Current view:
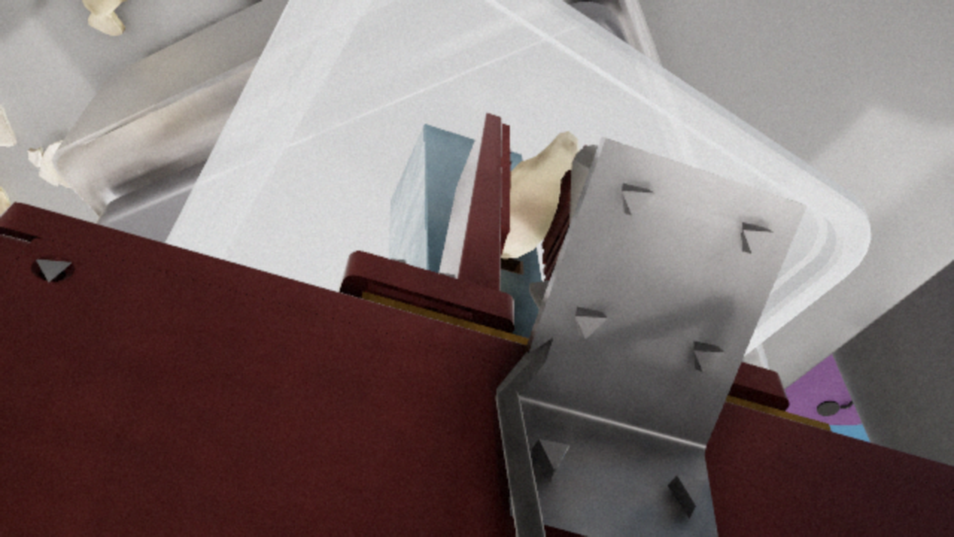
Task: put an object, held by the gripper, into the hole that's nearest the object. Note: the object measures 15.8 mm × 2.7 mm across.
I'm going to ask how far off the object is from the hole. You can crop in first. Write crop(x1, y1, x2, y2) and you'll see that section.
crop(430, 100, 620, 290)
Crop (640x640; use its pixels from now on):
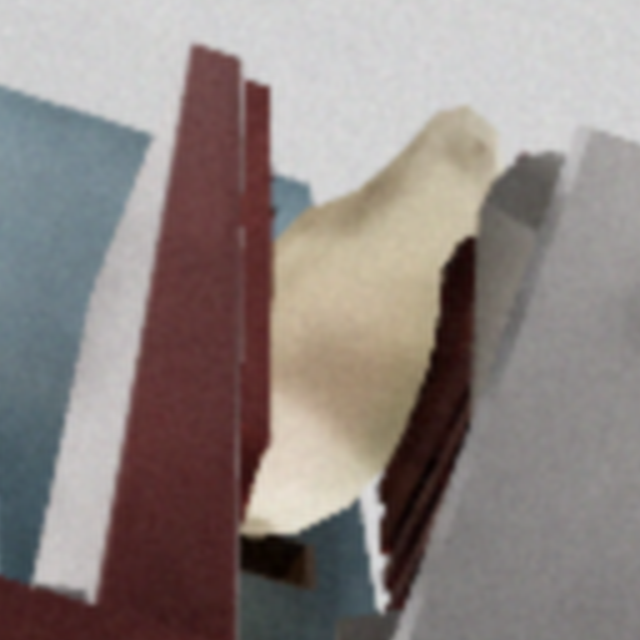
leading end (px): (231, 520)
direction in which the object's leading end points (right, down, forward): [-0.45, 0.74, 0.50]
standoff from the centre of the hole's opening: 1.6 mm
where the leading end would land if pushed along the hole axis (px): (222, 535)
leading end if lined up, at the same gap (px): (203, 519)
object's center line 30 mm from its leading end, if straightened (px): (415, 198)

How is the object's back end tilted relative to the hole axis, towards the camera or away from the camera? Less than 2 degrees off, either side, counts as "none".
away

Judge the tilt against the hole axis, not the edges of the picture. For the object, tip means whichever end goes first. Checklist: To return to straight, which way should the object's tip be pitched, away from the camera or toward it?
The tip should be pitched 8° away from the camera.

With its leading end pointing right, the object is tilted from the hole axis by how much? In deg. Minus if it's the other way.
-1

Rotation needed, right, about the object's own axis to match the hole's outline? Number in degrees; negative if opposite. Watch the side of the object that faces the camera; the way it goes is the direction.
5

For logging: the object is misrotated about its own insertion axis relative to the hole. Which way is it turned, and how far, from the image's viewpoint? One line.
clockwise 5 degrees
